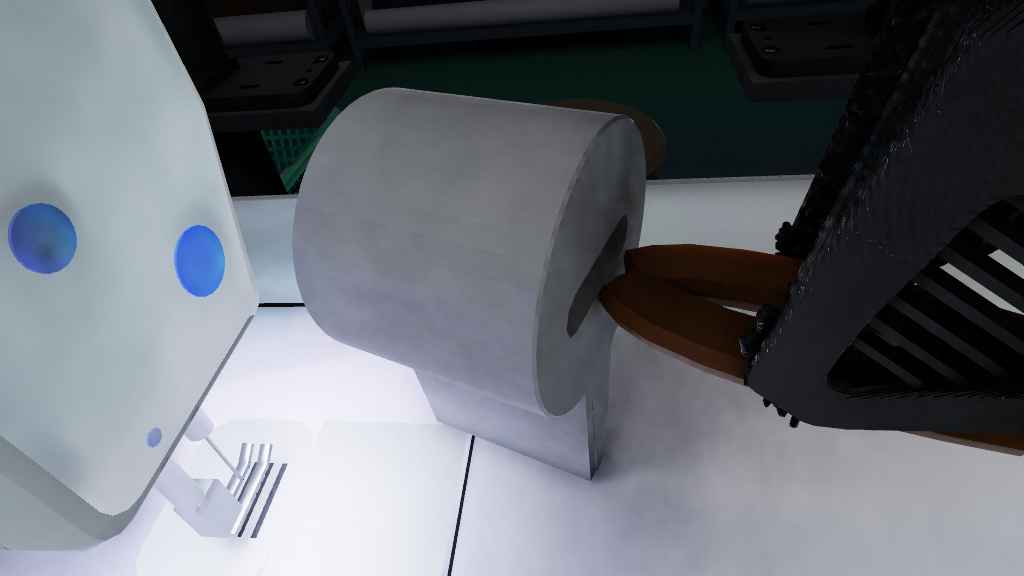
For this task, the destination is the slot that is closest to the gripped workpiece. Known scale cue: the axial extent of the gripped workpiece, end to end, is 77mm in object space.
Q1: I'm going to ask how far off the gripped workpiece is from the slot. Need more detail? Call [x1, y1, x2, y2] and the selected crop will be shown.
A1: [480, 120, 790, 430]
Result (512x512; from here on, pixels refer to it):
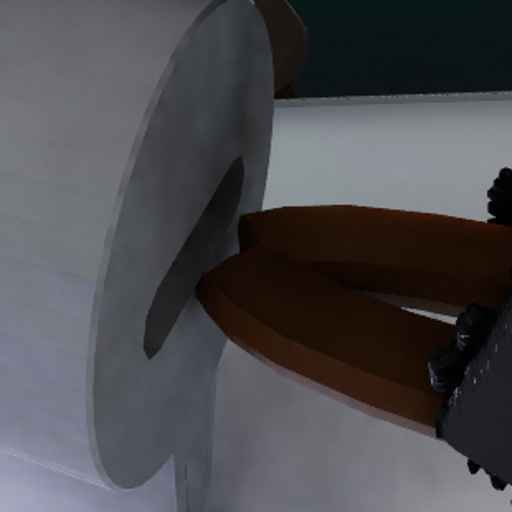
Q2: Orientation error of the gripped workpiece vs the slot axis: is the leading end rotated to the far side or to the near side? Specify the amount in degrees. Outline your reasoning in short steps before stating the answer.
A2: If it were straight, the gripped workpiece would be seen about 76° from end-on
It's seen about 75° from end-on
Its tail end leans 76 - 75 = 1° to the near side, so its leading end points to the far side
Answer: Far side, 1 degree
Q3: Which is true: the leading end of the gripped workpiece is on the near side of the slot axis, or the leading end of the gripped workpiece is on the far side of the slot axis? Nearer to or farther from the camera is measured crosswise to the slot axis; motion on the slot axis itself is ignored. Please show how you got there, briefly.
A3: Leading end at [217, 261], slot at [198, 251]
Gap along the axis ≈ 0.5 mm
Pushed straight in, it lands at [213, 260]
Its miss has a component of 17.2 px to the far side
Scale that way ≈ 1.89 px/mm
Offset = 17.2 / 1.89 = 9.1 mm
Answer: Far side
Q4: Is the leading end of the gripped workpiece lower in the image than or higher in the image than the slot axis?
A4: Lower
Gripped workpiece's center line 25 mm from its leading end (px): [399, 307]
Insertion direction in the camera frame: [-0.89, -0.24, 0.40]
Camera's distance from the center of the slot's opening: 12.7 cm
